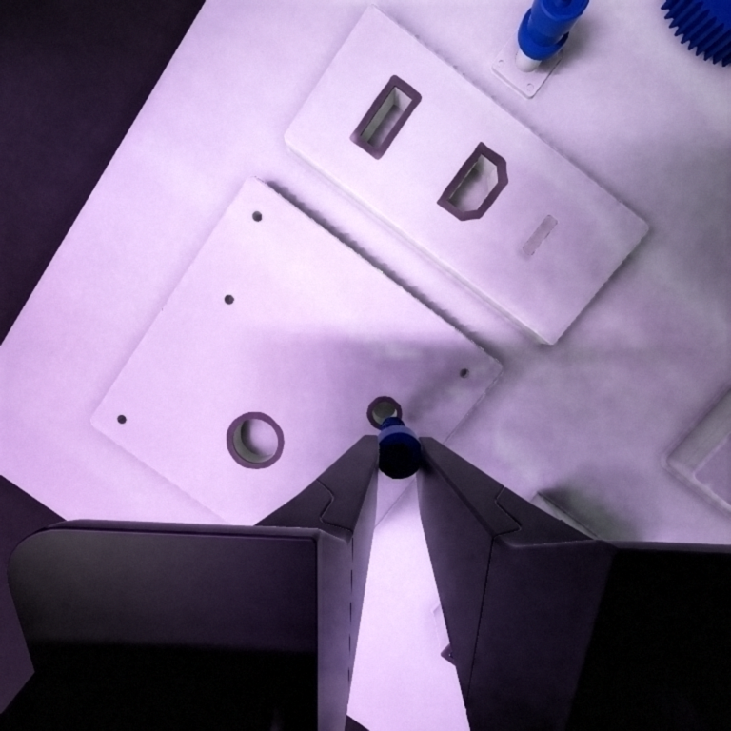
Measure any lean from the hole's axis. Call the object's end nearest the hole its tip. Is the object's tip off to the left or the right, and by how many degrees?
The left, 2°

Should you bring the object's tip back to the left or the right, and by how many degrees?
The right, 2°

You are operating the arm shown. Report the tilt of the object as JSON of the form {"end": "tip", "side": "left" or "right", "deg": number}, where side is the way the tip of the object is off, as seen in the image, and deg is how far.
{"end": "tip", "side": "left", "deg": 2}

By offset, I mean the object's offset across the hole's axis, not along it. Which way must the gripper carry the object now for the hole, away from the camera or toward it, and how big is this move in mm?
Toward the camera, 3 mm.

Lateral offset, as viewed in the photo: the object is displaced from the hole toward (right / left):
Right

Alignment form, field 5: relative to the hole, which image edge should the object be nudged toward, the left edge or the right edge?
Left edge

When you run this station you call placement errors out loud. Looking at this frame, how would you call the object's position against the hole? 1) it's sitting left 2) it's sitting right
2

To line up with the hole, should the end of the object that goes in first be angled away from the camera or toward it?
toward

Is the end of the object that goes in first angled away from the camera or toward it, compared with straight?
away
